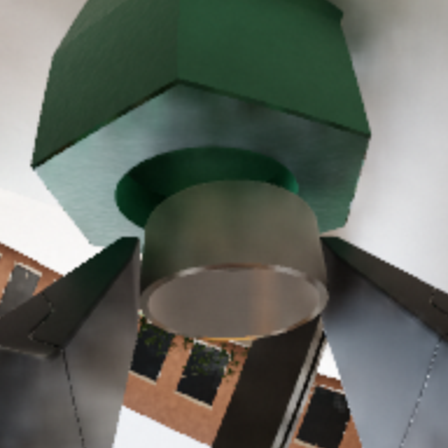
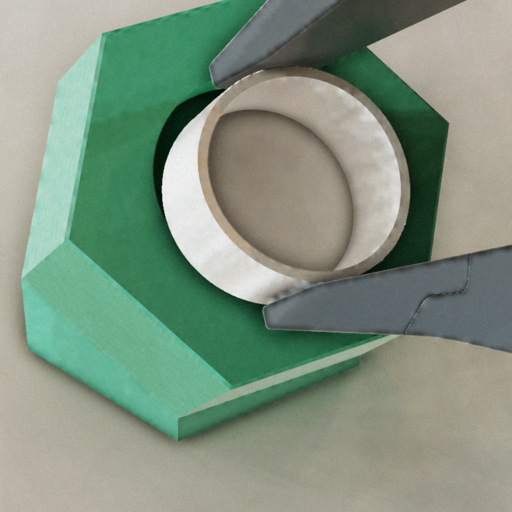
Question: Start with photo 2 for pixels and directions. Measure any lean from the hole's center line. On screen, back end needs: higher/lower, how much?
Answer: Lower, 3°

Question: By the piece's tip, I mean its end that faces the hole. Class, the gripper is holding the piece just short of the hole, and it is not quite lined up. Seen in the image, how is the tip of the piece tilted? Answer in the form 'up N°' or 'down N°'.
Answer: down 3°

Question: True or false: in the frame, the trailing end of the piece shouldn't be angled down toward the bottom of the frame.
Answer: False

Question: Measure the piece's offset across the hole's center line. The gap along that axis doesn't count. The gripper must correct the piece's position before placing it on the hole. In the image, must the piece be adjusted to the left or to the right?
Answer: To the right

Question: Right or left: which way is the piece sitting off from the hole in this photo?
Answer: left

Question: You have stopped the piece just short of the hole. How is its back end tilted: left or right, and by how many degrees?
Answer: Right, 6°

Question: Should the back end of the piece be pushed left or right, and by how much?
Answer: Left, 6°

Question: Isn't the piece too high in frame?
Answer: No

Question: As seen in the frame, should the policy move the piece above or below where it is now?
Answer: Above

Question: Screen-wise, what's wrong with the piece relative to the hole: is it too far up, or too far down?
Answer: It's too far down on the screen.
